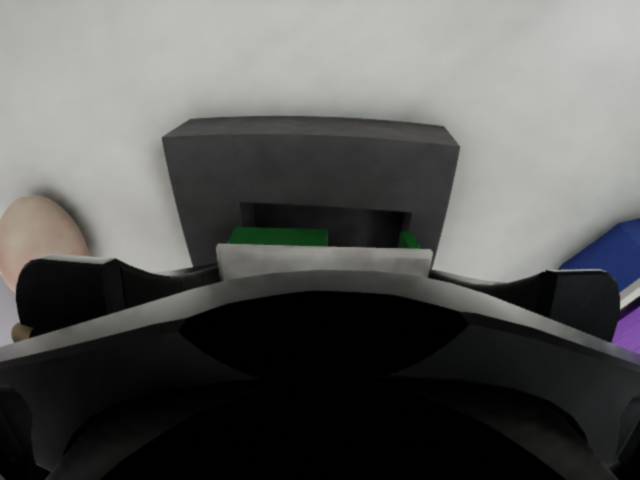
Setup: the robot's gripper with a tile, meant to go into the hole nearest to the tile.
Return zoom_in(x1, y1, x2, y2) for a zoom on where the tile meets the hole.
zoom_in(240, 120, 540, 420)
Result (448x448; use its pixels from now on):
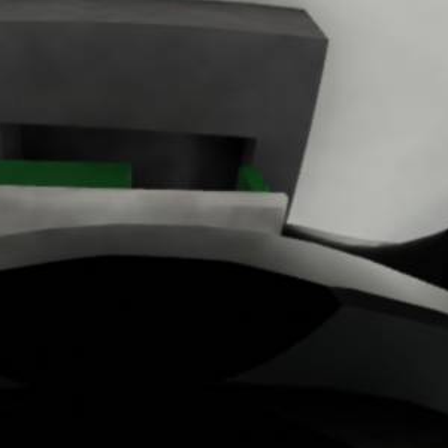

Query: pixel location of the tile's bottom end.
(122, 252)

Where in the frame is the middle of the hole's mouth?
(124, 211)

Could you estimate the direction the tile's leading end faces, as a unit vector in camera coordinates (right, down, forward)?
[0.00, -0.43, 0.90]

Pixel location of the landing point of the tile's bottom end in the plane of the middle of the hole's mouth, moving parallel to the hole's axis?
(126, 222)

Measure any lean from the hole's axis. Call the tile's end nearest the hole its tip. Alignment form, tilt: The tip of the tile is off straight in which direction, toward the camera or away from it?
The tip is off straight by 11° away from the camera.

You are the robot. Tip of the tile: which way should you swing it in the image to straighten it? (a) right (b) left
a

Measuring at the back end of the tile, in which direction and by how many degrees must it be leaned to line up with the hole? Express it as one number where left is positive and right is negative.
+5°

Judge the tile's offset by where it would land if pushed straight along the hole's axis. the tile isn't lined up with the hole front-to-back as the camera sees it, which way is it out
back, away from the camera

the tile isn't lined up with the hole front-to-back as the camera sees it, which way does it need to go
forward, toward the camera

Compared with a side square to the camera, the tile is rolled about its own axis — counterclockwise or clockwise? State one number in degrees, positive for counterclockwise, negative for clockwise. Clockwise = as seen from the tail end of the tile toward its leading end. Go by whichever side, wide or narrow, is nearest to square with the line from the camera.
-2
